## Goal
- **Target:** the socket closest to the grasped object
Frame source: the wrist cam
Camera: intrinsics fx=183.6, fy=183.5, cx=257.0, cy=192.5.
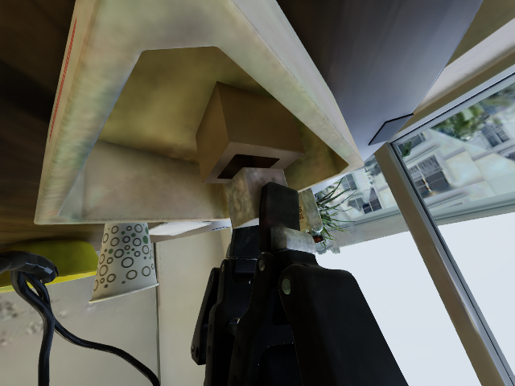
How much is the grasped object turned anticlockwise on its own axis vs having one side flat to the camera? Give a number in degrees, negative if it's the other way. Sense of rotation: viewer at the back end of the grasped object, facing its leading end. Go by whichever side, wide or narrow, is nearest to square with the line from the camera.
-34
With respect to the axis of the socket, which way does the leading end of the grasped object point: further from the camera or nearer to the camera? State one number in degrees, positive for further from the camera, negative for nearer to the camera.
-2
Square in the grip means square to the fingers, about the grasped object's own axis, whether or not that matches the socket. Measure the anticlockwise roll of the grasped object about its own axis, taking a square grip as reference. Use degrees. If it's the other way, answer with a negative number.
0
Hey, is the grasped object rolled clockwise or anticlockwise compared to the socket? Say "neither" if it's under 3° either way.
neither
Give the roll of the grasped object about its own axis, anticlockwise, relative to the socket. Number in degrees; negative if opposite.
1
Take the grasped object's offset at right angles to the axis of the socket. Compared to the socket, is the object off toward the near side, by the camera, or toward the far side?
Toward the far side, 3.7 mm.
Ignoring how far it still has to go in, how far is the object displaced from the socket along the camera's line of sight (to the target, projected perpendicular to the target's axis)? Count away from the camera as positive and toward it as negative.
+3.7 mm
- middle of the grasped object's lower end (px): (252, 177)
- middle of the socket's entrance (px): (247, 168)
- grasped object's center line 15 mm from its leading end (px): (257, 198)
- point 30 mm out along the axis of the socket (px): (257, 212)
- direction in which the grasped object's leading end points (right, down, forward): [-0.22, -0.94, 0.27]
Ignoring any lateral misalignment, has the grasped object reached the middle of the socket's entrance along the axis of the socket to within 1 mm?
no
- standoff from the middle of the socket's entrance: 5.3 mm
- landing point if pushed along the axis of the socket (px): (250, 170)
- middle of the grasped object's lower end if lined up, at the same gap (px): (249, 176)
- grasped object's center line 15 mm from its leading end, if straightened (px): (257, 198)
